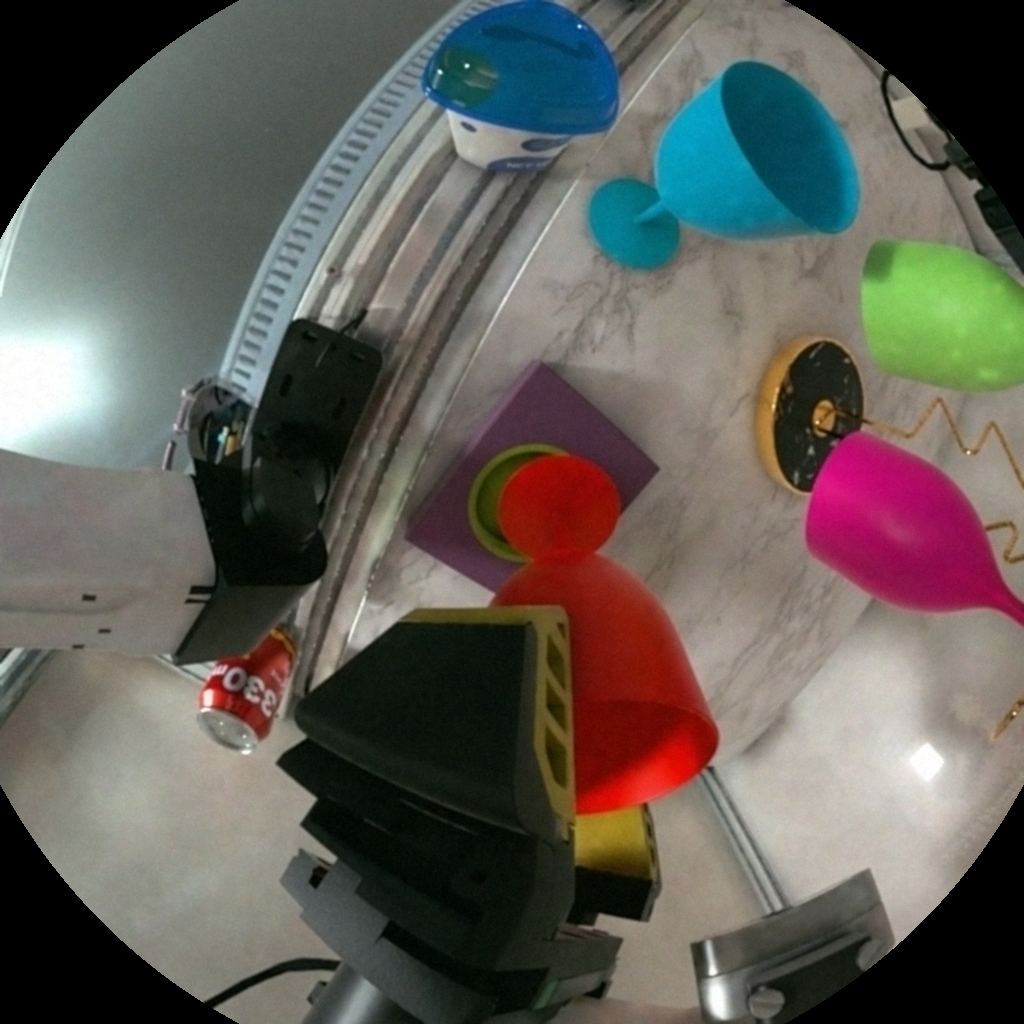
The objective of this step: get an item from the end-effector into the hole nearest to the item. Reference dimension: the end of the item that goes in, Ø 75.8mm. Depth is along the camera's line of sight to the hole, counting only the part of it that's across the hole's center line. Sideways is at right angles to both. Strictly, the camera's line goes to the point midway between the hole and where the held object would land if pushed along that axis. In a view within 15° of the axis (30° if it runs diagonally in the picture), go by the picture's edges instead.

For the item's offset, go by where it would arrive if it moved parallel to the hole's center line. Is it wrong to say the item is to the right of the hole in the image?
No
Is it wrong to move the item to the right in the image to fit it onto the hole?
Yes
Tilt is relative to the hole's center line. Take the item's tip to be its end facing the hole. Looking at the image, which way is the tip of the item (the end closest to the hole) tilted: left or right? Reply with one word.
right
